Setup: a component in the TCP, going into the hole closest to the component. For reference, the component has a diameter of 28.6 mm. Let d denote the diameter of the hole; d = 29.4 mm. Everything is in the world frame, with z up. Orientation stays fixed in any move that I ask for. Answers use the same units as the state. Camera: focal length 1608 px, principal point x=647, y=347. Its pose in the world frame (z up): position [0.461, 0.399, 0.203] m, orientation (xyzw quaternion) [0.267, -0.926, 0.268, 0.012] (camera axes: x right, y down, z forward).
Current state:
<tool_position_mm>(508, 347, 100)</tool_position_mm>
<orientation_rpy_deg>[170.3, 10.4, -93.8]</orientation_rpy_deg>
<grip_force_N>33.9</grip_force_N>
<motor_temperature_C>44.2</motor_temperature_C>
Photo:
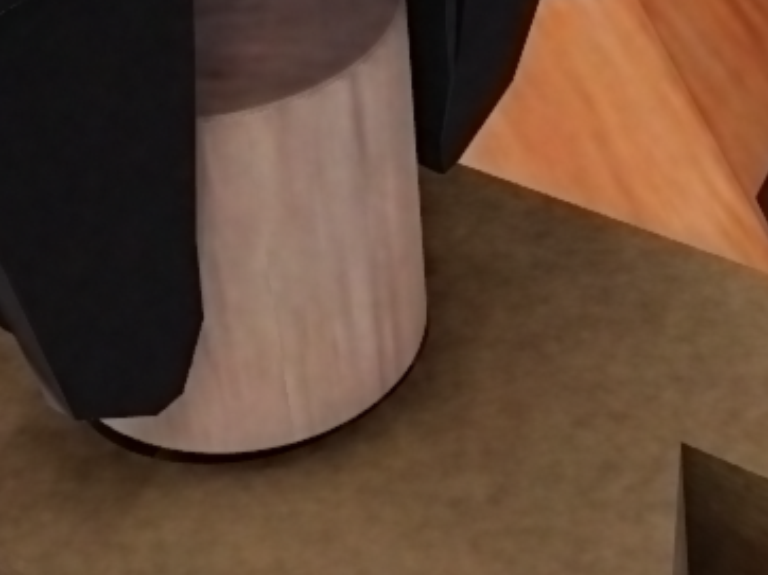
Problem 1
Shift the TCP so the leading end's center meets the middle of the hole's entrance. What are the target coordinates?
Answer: (509, 346, 96)

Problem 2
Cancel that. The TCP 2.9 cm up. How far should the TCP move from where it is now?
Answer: (0, 0, 29)
